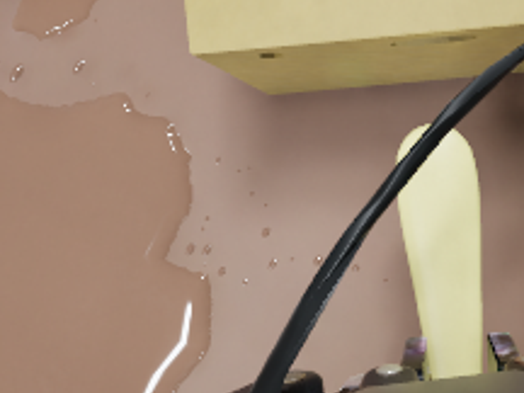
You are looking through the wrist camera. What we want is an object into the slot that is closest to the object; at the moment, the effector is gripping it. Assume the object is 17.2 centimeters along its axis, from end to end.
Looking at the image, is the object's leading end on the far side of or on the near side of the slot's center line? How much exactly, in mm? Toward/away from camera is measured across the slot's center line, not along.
Hard to tell from this view: probably between 2 mm to the near side and 9 mm to the far side. A closer look or another angle would help.
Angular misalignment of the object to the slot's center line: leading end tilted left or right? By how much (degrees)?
0°
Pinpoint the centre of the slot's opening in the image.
(433, 40)
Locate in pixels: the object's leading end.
(431, 124)
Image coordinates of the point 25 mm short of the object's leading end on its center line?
(439, 212)
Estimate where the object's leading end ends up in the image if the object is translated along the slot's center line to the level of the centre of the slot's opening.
(424, 45)
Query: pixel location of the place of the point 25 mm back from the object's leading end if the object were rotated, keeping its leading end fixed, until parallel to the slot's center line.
(439, 212)
